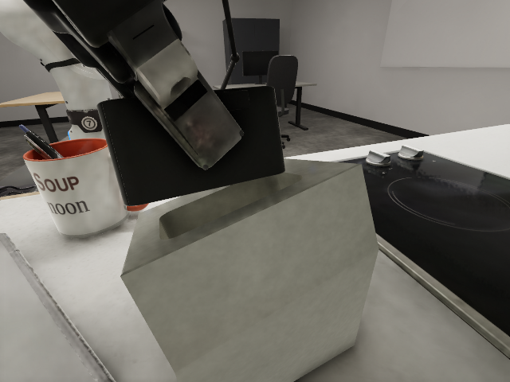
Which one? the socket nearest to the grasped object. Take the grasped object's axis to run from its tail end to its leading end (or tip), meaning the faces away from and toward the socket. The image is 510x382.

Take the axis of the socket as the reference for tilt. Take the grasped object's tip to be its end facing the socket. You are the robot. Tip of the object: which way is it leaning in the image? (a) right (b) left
b
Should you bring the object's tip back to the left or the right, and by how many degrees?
The right, 10°
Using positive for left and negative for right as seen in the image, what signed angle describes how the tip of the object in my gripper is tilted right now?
10°
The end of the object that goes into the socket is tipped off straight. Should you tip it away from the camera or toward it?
away
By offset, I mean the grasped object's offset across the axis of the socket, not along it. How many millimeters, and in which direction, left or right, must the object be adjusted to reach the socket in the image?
7.6 mm, right
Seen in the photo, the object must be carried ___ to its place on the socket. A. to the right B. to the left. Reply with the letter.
A
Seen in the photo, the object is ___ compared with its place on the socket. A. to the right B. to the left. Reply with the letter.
B
